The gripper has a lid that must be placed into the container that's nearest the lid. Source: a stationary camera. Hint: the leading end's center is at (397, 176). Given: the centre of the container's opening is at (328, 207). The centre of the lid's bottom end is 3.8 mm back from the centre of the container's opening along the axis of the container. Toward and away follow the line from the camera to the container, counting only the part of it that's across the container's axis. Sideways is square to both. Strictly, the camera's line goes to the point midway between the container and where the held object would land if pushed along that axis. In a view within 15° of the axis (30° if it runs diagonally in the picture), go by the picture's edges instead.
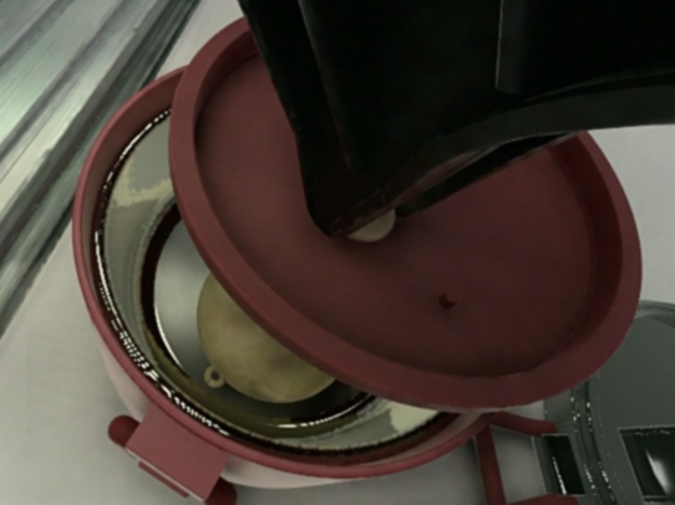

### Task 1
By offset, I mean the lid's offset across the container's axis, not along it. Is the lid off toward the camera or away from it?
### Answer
away
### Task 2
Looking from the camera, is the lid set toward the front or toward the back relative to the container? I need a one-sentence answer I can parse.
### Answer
It is set toward the back.
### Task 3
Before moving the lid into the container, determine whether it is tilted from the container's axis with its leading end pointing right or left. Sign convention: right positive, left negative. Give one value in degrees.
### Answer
1
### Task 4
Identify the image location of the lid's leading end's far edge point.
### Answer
(457, 80)
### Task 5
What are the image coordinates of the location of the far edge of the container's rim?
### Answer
(409, 95)
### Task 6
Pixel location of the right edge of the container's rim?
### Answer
(527, 339)
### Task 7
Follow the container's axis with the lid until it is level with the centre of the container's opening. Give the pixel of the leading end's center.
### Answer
(392, 183)
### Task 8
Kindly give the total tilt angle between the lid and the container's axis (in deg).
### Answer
1
